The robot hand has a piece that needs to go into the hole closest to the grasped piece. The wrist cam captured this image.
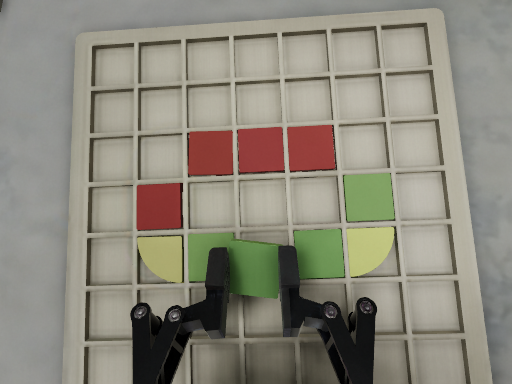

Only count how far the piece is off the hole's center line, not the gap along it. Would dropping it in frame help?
No
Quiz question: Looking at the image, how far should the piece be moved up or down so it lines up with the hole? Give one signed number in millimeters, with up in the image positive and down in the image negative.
+3.3 mm
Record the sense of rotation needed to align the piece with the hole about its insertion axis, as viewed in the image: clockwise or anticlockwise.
anticlockwise
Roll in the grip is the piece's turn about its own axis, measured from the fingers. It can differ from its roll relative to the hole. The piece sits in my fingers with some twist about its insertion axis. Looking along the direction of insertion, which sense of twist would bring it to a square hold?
Counterclockwise
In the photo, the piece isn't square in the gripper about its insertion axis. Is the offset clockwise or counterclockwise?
Clockwise
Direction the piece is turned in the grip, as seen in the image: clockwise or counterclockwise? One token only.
clockwise
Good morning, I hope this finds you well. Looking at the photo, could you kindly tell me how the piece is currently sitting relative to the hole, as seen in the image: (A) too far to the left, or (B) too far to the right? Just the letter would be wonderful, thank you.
A
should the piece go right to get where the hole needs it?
yes
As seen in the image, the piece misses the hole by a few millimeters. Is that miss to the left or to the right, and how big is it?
To the left, 5.2 mm
